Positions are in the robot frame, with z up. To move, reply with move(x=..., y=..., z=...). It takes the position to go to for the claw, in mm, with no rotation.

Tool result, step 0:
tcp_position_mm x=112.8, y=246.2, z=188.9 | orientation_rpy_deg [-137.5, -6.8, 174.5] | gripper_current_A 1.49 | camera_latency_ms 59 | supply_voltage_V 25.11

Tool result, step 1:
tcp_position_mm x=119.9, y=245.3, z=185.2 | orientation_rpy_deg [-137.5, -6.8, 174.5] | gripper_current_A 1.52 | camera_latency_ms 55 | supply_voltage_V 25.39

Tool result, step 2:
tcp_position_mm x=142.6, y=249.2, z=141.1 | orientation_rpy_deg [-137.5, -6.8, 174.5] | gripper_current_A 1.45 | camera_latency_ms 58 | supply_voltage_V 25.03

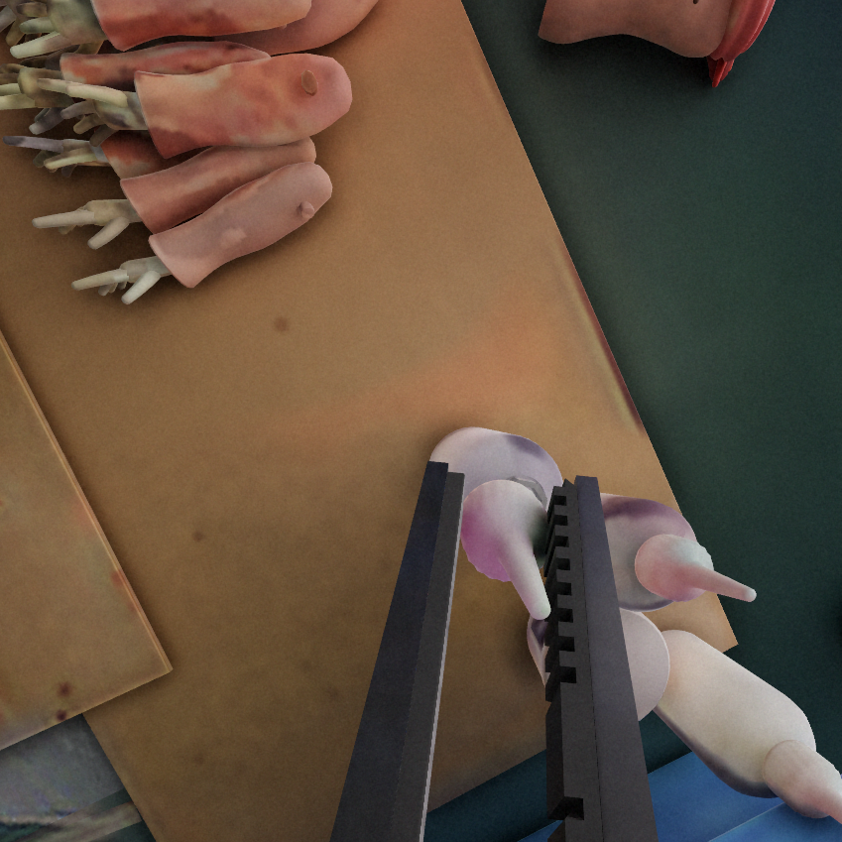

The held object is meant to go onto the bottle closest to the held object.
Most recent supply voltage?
25.03 V
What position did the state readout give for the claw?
x=142.6, y=249.2, z=141.1
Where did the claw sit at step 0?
x=112.8, y=246.2, z=188.9
